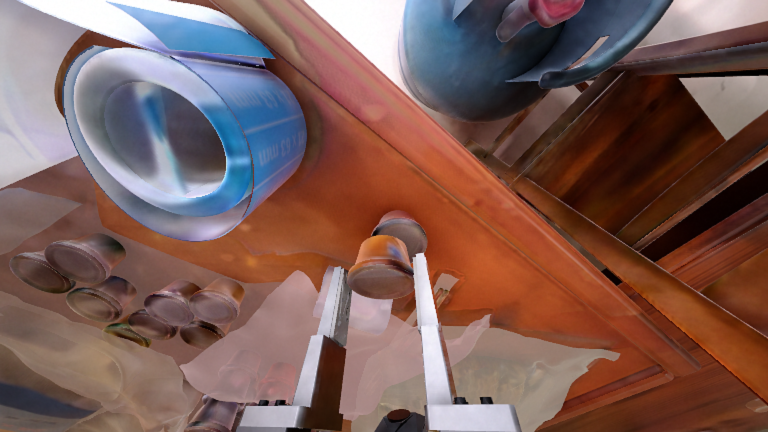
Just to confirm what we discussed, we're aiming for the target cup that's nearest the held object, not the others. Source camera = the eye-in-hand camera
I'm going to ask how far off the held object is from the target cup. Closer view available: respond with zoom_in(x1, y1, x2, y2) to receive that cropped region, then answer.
zoom_in(310, 160, 450, 300)
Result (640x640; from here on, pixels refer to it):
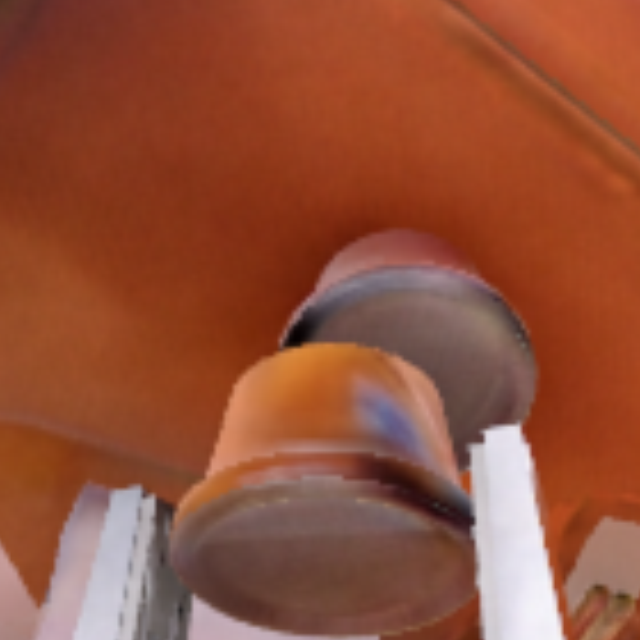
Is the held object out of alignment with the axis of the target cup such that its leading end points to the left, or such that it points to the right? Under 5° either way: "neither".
neither
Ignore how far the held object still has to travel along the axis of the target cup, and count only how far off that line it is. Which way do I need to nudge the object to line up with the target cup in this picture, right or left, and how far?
Right, 10 mm
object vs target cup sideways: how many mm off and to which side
10 mm, left
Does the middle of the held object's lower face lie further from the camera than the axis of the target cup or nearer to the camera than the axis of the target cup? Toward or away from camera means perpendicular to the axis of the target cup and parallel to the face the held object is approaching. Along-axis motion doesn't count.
Nearer
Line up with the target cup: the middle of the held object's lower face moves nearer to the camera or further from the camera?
Further
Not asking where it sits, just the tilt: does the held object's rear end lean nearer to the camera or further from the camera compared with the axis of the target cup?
Further
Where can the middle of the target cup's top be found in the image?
(405, 388)
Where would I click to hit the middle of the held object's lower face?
(336, 405)
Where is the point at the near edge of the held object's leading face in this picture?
(331, 337)
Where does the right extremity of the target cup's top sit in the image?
(538, 386)
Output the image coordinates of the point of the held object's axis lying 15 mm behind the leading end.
(333, 496)
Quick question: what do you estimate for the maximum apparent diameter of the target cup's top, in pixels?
263
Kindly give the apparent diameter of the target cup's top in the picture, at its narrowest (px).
213
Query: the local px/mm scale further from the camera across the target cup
5.2
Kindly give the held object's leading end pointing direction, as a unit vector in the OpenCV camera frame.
[0.03, -0.72, 0.69]
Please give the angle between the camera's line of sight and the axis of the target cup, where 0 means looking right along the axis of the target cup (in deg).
36
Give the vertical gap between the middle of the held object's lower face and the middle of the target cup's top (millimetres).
12
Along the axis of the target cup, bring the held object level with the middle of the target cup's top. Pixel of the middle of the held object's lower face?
(337, 357)
